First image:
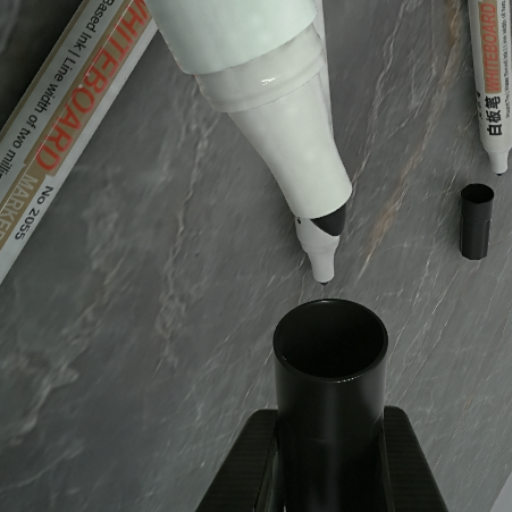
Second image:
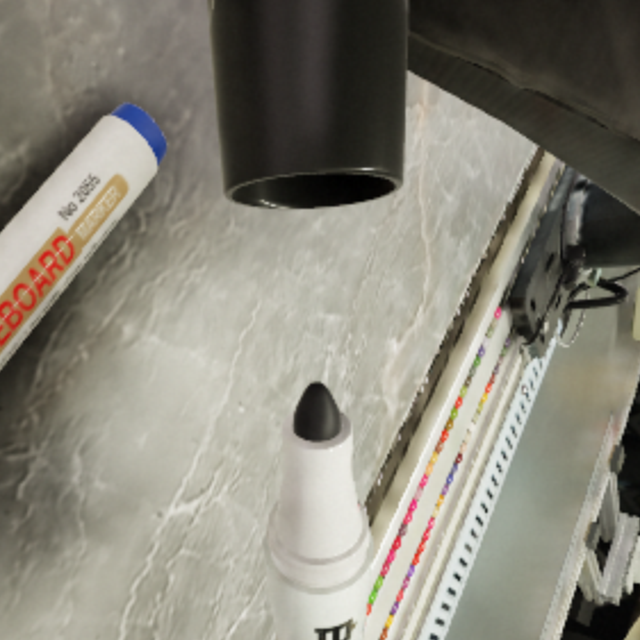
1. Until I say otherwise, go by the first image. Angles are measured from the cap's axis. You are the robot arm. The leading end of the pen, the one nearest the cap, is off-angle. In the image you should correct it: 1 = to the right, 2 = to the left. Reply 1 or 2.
2

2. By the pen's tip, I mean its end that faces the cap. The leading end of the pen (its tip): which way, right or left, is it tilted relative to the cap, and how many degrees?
Right, 21°

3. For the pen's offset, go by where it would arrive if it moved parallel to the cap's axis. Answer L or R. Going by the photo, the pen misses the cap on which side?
R
